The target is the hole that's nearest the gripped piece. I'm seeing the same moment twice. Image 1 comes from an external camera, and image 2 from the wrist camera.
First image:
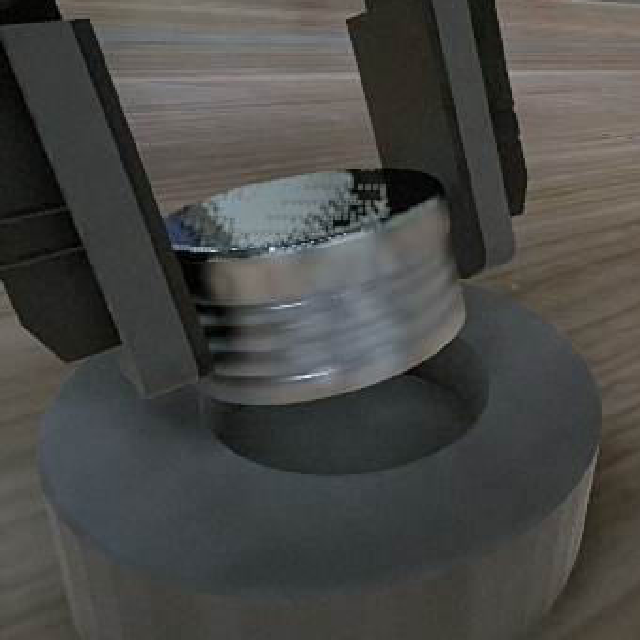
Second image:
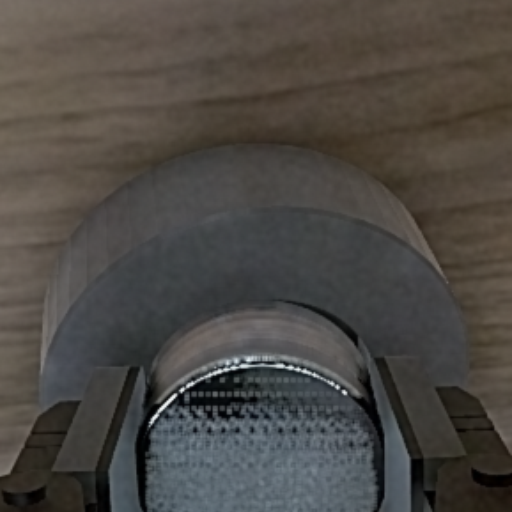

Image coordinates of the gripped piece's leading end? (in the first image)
[334, 332]
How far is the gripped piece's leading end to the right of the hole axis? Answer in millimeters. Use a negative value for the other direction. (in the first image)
-2.5
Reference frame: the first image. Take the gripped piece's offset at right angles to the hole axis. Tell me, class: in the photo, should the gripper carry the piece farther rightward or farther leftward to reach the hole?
It should carry it farther rightward.
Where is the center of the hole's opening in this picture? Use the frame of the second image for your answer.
[260, 395]
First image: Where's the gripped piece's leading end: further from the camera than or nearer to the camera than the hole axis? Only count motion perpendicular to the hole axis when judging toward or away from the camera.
further
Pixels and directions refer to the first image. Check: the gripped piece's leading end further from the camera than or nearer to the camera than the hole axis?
further
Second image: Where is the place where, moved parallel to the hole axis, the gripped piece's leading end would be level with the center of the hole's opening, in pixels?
[253, 379]
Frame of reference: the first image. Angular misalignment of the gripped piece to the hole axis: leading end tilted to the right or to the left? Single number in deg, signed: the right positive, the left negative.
12
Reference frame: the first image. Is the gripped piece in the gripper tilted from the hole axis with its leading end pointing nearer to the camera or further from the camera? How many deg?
8 degrees nearer
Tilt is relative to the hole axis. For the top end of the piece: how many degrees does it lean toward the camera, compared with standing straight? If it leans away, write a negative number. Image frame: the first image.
-8°
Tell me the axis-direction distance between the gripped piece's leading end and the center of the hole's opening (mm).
6.1
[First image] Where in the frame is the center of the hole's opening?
[354, 380]
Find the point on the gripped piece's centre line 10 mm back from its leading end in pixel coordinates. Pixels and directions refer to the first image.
[317, 264]
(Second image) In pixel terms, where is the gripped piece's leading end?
[258, 405]
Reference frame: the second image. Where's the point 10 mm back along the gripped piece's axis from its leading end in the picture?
[260, 440]
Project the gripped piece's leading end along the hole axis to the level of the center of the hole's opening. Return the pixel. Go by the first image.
[334, 370]
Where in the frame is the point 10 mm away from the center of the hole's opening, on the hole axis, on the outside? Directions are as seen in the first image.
[354, 317]
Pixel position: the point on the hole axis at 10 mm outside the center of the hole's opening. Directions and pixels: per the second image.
[270, 439]
